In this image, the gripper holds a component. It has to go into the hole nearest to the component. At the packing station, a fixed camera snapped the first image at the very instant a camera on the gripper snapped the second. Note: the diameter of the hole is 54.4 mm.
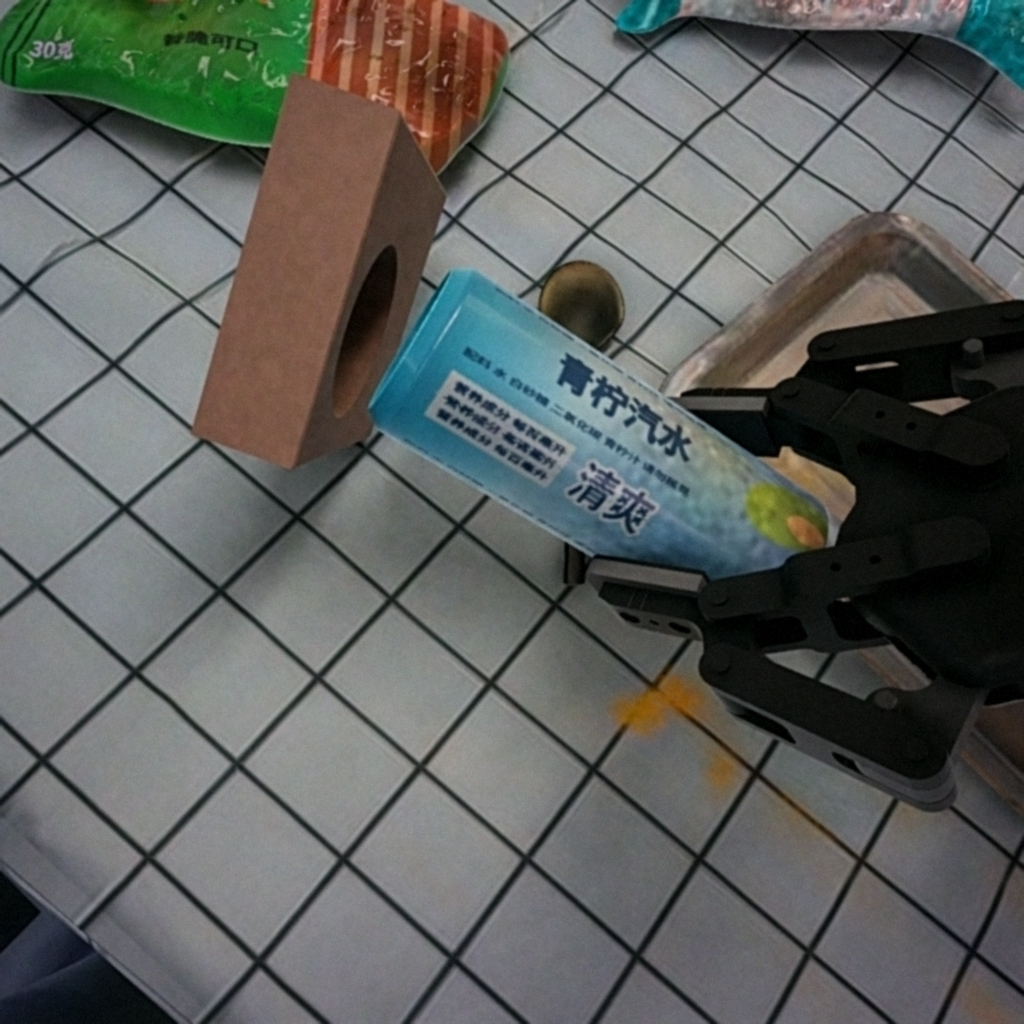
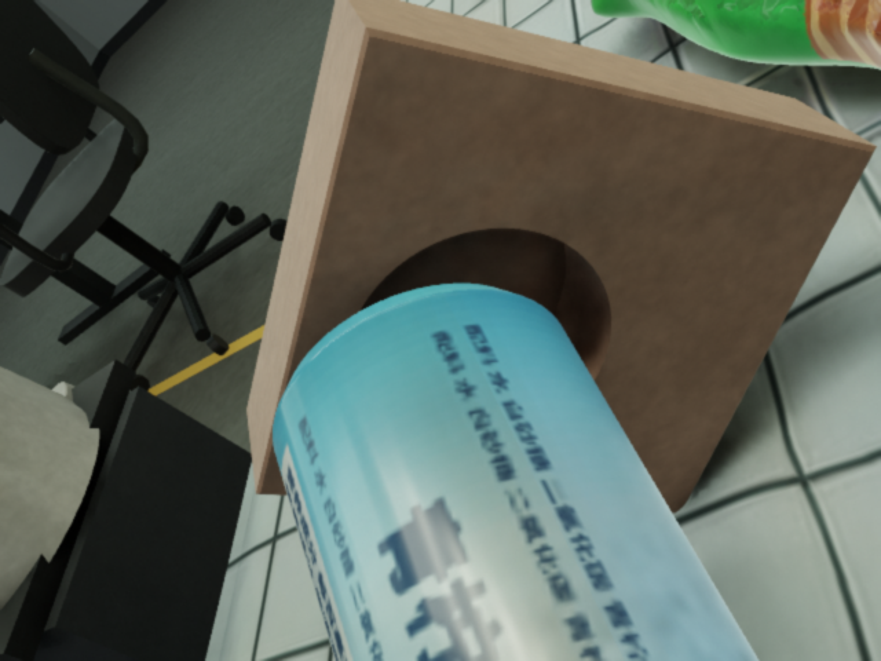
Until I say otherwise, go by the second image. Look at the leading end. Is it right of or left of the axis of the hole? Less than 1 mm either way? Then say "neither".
Left

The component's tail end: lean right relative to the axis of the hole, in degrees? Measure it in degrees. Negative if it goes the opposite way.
1

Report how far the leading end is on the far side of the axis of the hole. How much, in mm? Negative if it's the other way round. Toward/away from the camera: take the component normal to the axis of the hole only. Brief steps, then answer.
The second image: leading end at (415, 378), hole at (482, 352)
The first image: leading end at (408, 339), hole at (366, 333)
Let g be the gap along the axis, d the offset away from the second image's camera, and s the offset to the right in the second image
s ≈ -13.3 mm
In the second image it looks -1.2 mm out along the axis: 0.62 g + 0.78 d + 0.05 s = -1.2
In the first image it looks 11.8 mm out along the axis: 0.98 g + 0.12 d + 0.16 s = 11.8
Solving: g = 15.8 mm, d = -13.3 mm
Answer: -13.3

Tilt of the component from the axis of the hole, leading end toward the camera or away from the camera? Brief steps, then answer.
If it were straight, the component would be seen about 38° from end-on
It's seen about 55° from end-on
Its tail end leans 55 - 38 = 17° away from the camera, so its leading end points toward the camera
Answer: Toward
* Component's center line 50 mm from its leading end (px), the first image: (553, 430)
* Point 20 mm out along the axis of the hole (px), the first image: (428, 355)
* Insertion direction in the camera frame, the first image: [-0.94, -0.33, -0.02]
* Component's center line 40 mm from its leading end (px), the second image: (503, 581)
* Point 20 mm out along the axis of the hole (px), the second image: (512, 414)
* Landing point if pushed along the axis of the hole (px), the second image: (397, 330)
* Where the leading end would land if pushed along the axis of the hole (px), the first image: (355, 320)
